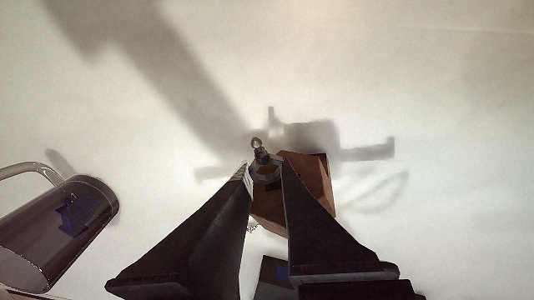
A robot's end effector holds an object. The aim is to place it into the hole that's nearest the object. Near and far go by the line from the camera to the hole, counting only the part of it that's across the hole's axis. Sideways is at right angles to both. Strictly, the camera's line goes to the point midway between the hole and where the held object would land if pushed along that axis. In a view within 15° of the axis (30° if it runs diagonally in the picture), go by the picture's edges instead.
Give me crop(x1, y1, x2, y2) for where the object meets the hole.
crop(210, 110, 340, 240)
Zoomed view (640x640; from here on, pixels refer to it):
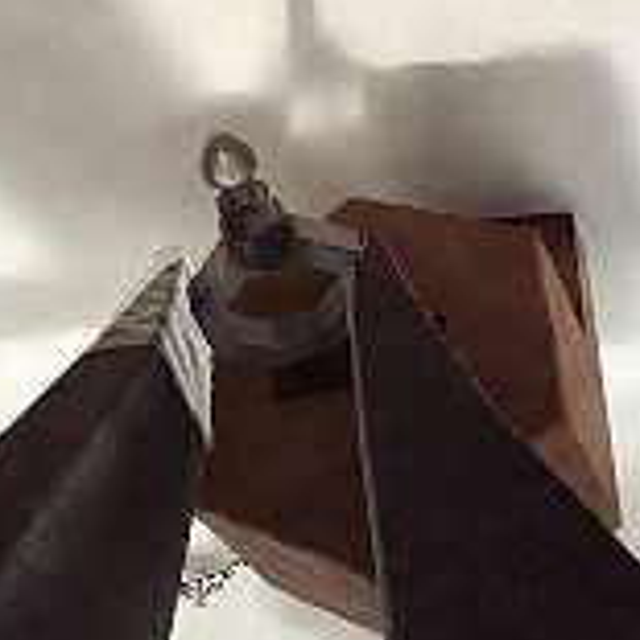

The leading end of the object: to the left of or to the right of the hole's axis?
left

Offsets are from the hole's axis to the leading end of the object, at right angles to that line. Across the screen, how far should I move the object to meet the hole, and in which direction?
4 mm to the right

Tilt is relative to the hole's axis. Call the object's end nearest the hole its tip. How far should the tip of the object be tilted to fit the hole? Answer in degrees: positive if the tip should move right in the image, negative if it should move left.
+9°

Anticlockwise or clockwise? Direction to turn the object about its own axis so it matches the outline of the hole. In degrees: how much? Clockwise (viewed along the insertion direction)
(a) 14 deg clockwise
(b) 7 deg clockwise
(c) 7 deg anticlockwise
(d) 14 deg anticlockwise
a

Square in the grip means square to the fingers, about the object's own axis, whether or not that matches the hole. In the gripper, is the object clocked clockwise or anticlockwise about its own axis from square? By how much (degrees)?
anticlockwise, 13 deg

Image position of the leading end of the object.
(304, 344)

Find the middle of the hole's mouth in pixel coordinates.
(357, 359)

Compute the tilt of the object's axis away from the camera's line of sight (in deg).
39 deg

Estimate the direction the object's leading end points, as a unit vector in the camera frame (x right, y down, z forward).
[0.26, 0.67, 0.70]

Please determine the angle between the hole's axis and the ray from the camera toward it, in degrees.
39 deg

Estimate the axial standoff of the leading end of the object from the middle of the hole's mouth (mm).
7 mm

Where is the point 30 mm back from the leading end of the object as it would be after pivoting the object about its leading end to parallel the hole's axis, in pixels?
(192, 197)

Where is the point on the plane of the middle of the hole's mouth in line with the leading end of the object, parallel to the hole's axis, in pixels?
(326, 374)
